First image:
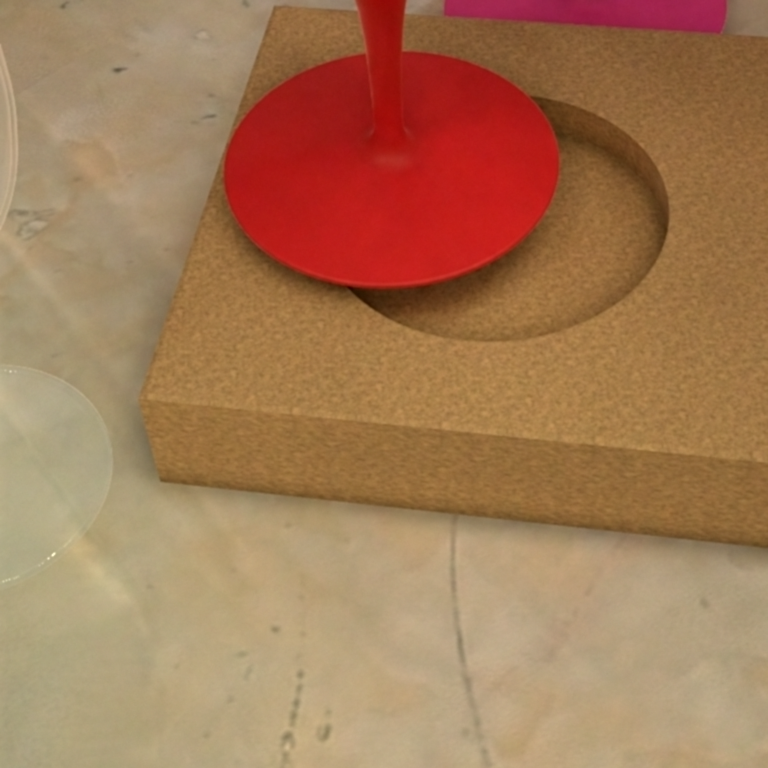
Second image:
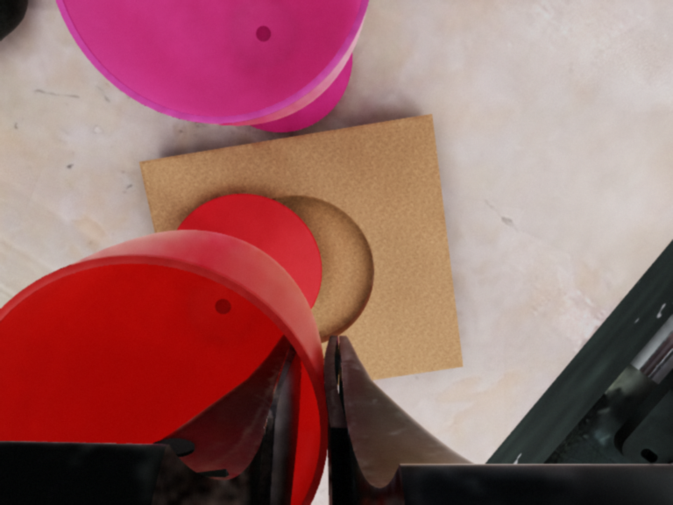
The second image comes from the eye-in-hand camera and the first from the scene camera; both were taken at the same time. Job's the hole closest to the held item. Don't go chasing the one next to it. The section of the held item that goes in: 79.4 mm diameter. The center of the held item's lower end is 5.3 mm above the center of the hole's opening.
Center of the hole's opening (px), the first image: [493, 210]
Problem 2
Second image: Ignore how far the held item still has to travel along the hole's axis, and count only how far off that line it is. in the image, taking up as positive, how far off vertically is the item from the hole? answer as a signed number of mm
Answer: +2.6 mm
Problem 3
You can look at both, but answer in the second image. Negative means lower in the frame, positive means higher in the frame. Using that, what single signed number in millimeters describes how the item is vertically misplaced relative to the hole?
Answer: +2.6 mm
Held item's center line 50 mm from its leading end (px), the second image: [228, 296]
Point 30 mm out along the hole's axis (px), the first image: [489, 115]
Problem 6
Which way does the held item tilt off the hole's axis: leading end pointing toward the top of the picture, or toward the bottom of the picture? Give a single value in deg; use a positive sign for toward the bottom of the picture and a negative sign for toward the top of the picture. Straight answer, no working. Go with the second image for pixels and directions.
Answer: 0
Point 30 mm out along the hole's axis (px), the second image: [291, 287]
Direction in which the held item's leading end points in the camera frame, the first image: [0.05, 0.64, 0.77]
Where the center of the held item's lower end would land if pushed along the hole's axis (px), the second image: [246, 268]
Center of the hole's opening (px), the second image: [296, 273]
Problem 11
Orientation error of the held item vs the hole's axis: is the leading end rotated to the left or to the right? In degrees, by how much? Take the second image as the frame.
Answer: Left, 1°
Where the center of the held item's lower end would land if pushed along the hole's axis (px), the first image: [392, 182]
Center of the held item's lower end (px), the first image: [391, 166]
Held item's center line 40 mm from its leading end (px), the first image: [382, 35]
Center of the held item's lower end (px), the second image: [244, 270]
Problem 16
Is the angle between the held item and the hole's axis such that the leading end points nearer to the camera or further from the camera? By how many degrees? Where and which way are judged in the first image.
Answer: Further, 1°
